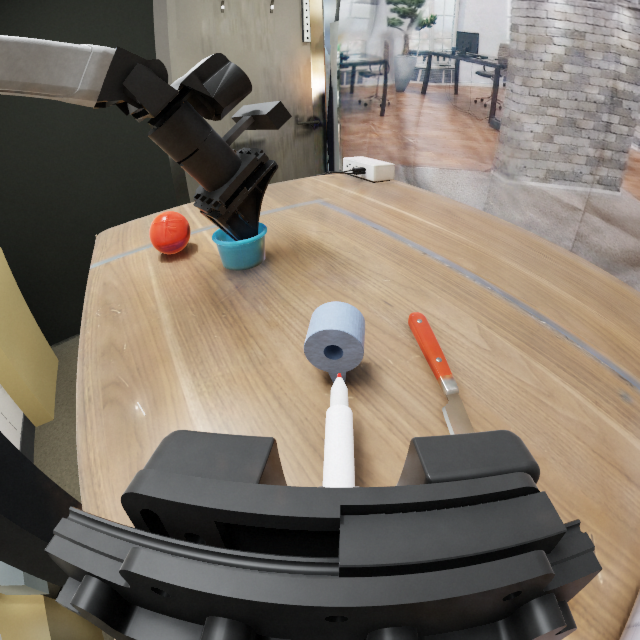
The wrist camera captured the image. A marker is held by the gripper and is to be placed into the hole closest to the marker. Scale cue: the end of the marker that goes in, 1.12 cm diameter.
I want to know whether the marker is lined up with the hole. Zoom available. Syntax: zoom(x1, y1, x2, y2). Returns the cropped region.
zoom(290, 320, 410, 440)
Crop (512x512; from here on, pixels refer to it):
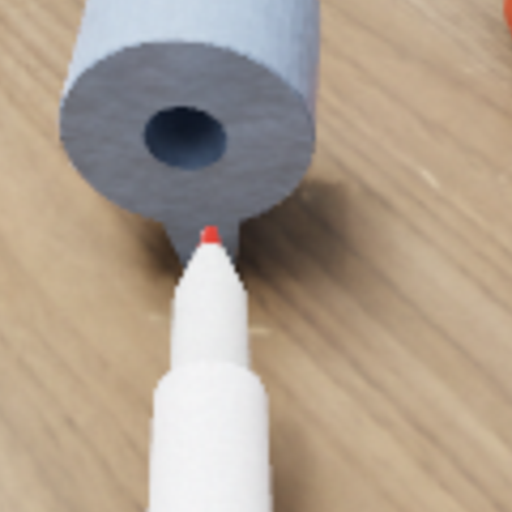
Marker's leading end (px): (210, 227)
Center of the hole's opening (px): (185, 138)
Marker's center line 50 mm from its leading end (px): (210, 460)
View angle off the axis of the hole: 44 deg
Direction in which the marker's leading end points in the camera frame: [0.05, -0.50, 0.87]
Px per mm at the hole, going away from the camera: 4.2
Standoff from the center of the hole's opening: 17 mm
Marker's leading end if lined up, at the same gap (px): (173, 212)
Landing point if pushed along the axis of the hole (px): (220, 154)

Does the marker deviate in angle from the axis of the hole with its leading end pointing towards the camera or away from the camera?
Away

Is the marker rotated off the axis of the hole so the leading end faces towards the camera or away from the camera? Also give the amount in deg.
Away, 8 deg

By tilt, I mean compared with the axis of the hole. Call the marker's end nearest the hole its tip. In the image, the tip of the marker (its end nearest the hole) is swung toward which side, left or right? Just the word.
left

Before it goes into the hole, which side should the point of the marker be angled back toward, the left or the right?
It should be angled back toward the right.

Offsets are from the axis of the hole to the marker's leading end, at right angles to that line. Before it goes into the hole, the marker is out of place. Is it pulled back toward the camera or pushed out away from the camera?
Pushed out

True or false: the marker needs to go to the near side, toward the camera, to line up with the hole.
True

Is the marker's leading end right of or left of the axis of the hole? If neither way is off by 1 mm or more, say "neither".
Right

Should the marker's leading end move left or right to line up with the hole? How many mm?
Left, 6 mm
